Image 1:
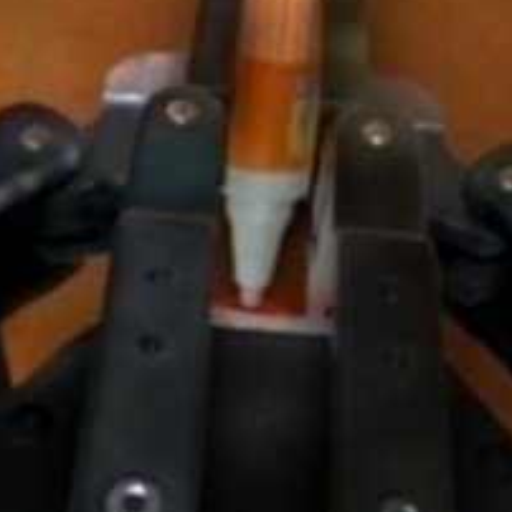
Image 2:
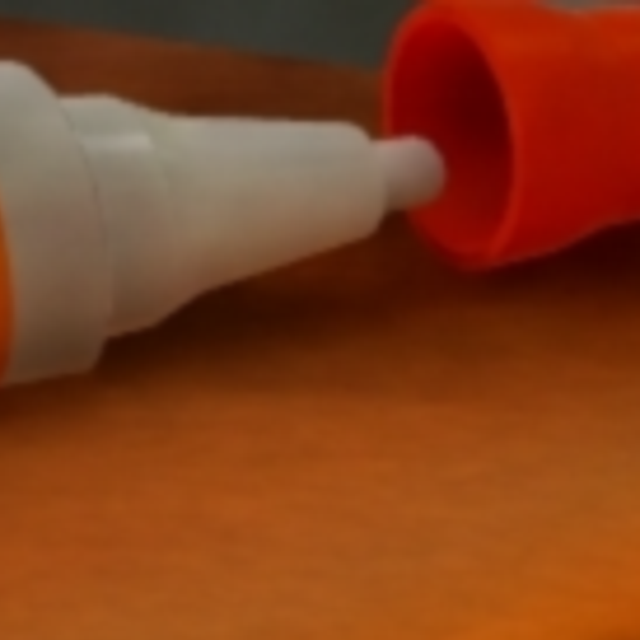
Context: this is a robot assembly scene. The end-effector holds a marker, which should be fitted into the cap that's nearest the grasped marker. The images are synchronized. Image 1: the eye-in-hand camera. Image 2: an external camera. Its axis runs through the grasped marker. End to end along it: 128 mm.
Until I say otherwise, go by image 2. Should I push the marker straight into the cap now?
Yes. It's lined up and straight, so guide it straight in.
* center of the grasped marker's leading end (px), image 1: (250, 305)
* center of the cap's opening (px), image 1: (249, 313)
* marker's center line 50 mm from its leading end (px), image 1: (273, 45)
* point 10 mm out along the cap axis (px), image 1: (254, 265)
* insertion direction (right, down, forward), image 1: [-0.10, 0.93, 0.34]
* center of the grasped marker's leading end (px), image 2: (435, 169)
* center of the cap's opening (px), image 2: (450, 138)
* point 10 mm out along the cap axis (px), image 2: (293, 160)
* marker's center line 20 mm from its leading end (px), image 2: (109, 215)
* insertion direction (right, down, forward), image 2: [0.79, -0.27, 0.55]
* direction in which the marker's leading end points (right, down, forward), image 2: [0.78, -0.27, 0.56]
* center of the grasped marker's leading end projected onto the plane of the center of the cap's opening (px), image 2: (451, 166)
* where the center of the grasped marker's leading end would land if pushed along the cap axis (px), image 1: (250, 310)
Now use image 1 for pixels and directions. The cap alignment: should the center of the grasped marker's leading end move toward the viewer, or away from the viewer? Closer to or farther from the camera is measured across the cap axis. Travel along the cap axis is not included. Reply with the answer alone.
toward
